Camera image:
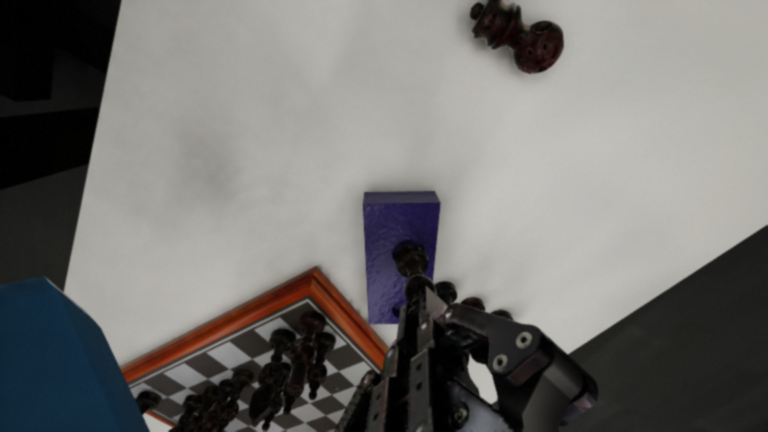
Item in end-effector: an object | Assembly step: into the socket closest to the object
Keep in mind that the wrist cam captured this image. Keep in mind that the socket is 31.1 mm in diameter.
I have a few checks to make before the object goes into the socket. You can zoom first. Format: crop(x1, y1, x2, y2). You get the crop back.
crop(350, 220, 460, 330)
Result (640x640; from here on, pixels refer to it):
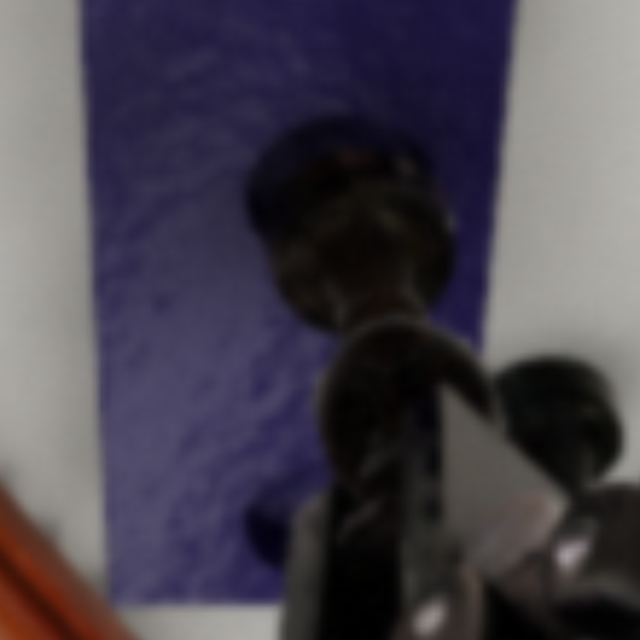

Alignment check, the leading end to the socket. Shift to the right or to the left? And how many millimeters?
1.7 mm left

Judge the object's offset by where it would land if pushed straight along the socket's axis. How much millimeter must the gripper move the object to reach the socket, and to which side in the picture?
1.7 mm to the left

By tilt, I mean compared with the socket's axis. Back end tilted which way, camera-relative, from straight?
Toward the camera.

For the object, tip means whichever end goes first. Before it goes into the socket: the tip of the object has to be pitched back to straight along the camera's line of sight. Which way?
Toward the lens
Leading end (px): (356, 228)
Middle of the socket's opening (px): (340, 195)
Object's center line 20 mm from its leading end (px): (374, 299)
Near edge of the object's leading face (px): (341, 147)
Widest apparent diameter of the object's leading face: 188 px
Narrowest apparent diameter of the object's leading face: 161 px
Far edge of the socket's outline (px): (353, 270)
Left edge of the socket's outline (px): (246, 211)
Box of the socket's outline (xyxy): [245, 115, 434, 271]
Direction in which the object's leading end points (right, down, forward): [-0.03, -0.37, 0.93]
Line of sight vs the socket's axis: 35.9°
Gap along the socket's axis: 8.1 mm
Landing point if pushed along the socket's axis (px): (351, 198)
